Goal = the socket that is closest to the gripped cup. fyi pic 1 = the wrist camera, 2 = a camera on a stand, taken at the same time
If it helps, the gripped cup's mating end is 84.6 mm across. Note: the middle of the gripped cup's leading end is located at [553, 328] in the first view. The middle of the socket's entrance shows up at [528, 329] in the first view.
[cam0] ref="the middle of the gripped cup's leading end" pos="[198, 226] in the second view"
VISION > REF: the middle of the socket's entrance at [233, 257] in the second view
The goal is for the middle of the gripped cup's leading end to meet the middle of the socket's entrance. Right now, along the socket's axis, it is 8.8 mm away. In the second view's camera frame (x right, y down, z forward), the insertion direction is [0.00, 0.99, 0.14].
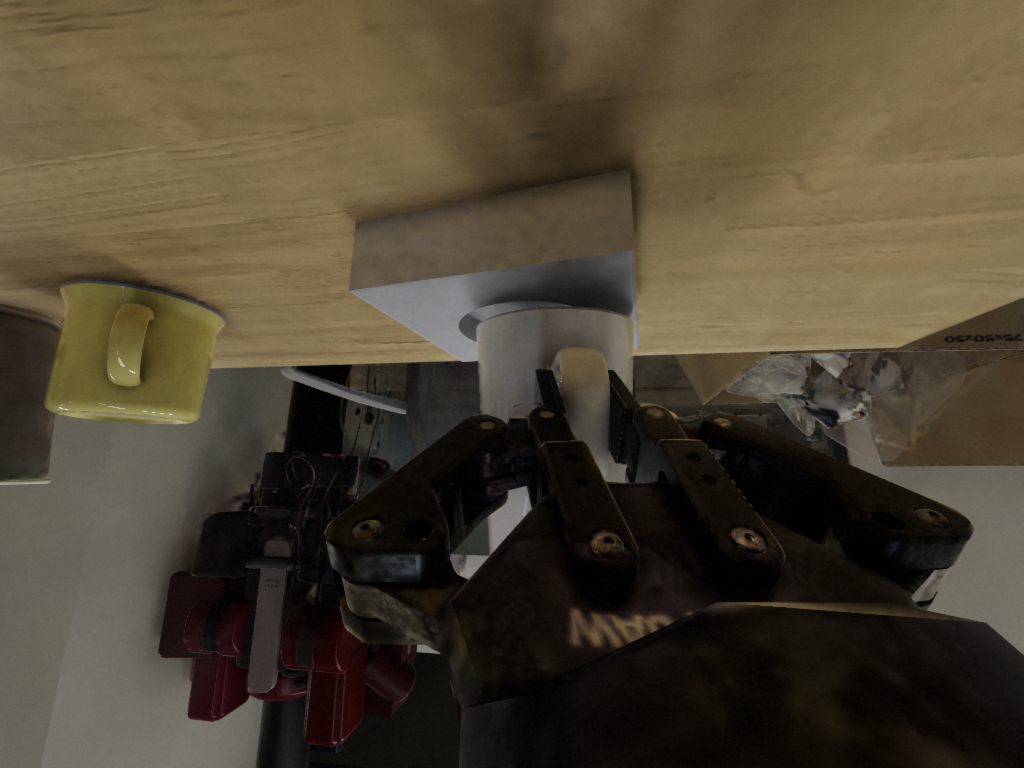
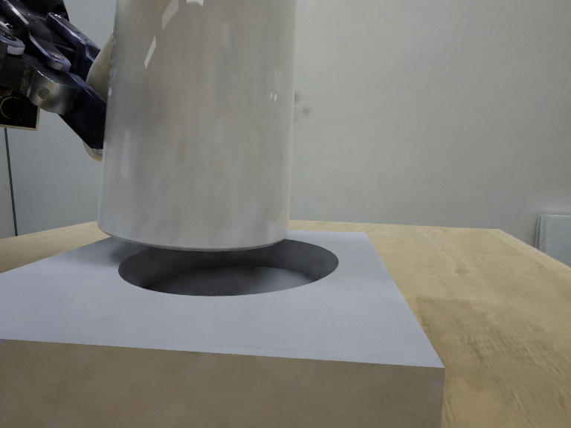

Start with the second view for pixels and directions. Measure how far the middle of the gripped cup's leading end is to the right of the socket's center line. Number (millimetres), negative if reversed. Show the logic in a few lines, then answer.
Leading end at [198, 226], socket at [233, 257]
Gap along the axis ≈ 8.8 mm
Pushed straight in, it lands at [199, 244]
Its miss has a component of 33.4 px to the left
Scale that way ≈ 2.31 px/mm
Offset = 33.4 / 2.31 = 14.5 mm
Answer: -14.5
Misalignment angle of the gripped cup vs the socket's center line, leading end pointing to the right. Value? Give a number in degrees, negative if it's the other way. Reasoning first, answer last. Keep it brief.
Leading end at [198, 226]
50 mm back along its center line: [205, 117]
If it were straight, that would be at [195, 117]
The difference has a component of 10.4 px to the right
At about 2.29 px/mm, that's 10.4 / 2.29 = 4.5 mm
Its rear end leans asin(4.5 / 50) = 5° that way, so its leading end points to the left
Answer: -5
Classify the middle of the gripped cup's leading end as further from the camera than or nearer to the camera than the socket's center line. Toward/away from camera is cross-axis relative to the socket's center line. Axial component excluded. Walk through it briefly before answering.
The second view: leading end at [198, 226], socket at [233, 257]
The first view: leading end at [553, 328], socket at [528, 329]
Let g be the gap along the axis, d the offset away from the second view's camera, and s the offset to the right in the second view
s ≈ -14.5 mm
In the second view it looks 15.1 mm out along the axis: 0.97 g + 0.26 d + 0.01 s = 15.1
In the first view it looks 13.7 mm across the axis (right is positive): 0.83 d + 0.55 s = 13.7
Solving: g = 8.7 mm, d = 26.1 mm
Answer: Further
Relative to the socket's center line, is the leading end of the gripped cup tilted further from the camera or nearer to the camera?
Further
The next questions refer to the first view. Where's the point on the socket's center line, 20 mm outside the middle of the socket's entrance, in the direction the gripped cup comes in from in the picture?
[528, 361]
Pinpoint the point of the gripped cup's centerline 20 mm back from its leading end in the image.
[554, 364]
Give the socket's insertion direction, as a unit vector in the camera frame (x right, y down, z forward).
[0.01, -0.98, 0.21]
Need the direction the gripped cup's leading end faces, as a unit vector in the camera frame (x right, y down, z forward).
[-0.01, -0.99, 0.11]
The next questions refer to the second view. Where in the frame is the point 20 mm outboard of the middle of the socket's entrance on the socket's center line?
[232, 209]
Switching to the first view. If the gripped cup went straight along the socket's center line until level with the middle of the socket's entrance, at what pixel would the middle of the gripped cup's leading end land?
[553, 313]
